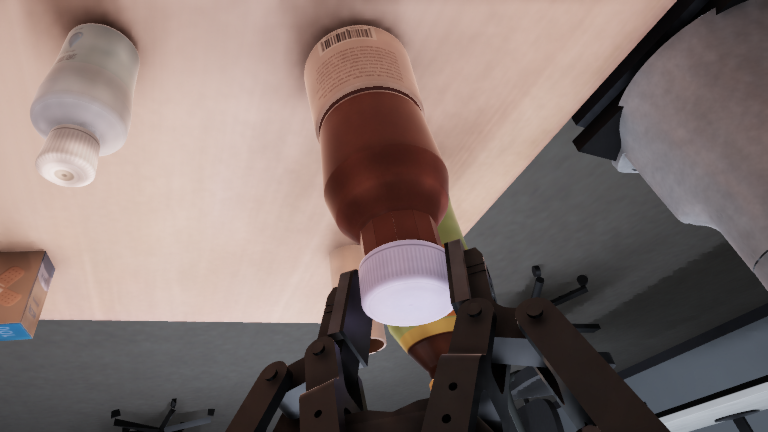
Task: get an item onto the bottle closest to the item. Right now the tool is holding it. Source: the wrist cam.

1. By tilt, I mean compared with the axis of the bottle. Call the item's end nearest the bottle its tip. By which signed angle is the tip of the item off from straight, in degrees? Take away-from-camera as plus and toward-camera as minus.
+5°
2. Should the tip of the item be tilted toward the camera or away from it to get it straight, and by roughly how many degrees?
Toward the camera, 5°
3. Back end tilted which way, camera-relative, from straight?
Toward the camera.
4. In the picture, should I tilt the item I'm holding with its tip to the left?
Yes
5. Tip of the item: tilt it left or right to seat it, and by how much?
Left by 6°
